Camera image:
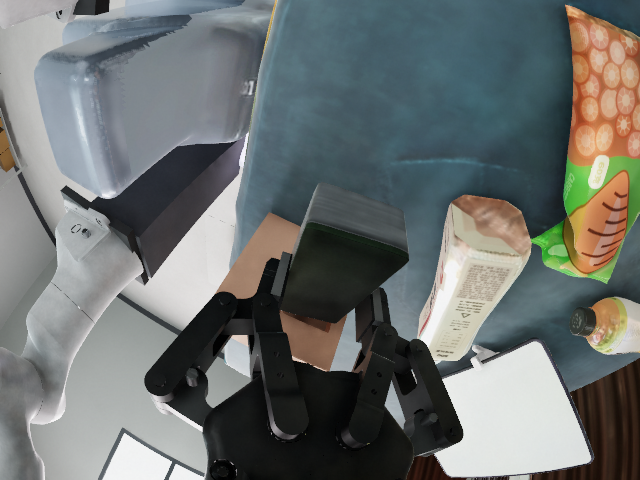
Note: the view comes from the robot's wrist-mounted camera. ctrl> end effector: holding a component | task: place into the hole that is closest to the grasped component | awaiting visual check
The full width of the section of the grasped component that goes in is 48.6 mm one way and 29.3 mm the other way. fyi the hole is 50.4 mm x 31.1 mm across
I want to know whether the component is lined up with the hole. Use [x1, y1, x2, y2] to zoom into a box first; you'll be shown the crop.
[190, 160, 460, 430]
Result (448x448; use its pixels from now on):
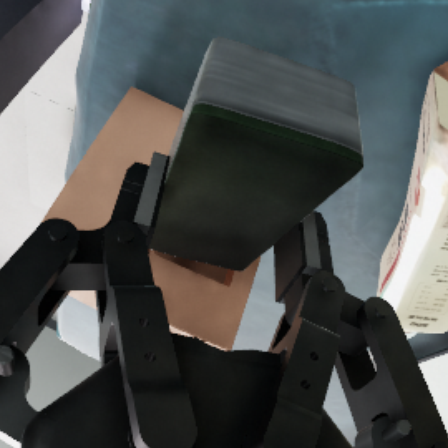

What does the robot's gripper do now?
Tilt the component's tail end 4 degrees right and 7 degrees up in the image, pivoting on its leading end. Turn it 10 degrees clockwise, as seen from its tail end. Move the component 0.001 m left. Then push it straight in.

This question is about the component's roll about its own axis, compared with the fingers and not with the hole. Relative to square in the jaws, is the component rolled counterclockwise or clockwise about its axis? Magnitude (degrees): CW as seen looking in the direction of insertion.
Clockwise, 1 degree

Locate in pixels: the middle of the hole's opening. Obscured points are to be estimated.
x=191, y=239

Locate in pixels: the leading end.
x=197, y=232

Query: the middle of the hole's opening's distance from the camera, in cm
22.8 cm

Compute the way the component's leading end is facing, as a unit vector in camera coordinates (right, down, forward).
[-0.26, 0.51, 0.82]

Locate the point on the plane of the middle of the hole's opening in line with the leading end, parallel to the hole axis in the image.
x=192, y=239

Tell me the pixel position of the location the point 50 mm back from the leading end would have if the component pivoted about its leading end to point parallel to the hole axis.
x=235, y=177
